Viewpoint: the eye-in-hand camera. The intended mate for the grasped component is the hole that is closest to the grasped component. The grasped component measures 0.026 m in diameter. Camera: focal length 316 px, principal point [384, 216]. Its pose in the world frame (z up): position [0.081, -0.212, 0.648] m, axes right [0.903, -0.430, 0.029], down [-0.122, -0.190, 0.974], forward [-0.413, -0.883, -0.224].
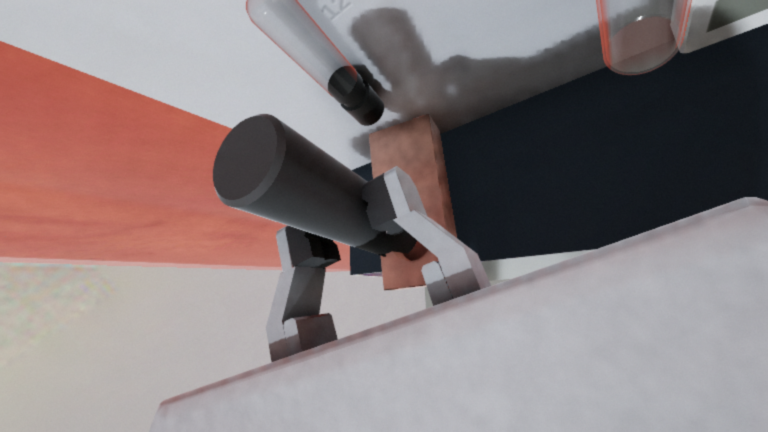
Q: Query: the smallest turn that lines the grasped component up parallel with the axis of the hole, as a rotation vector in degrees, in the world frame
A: [4, 0, -2]

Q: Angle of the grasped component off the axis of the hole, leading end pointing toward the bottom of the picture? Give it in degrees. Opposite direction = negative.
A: 3

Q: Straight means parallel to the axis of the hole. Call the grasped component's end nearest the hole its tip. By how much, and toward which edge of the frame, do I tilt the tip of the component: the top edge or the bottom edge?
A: 3° toward the top edge

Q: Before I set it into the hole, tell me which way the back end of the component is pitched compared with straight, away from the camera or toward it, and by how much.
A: Away from the camera by 3°

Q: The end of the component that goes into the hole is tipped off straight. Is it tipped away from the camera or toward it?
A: toward

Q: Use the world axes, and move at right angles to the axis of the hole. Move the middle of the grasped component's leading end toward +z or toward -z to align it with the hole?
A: -z

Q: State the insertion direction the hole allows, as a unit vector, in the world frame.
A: [0.00, -1.00, 0.00]

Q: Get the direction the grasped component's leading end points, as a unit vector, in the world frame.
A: [0.03, -1.00, 0.07]

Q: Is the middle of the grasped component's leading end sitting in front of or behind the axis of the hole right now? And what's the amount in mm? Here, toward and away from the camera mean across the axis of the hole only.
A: in front, 8.3 mm

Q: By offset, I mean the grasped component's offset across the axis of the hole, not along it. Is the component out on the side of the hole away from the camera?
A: No
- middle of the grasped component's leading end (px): [394, 232]
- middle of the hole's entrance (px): [409, 238]
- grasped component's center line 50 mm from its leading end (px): [335, 202]
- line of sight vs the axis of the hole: 22 degrees
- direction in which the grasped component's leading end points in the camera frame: [0.46, 0.26, 0.85]
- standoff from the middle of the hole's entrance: 41.7 mm
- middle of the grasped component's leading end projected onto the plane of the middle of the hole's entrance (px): [421, 242]
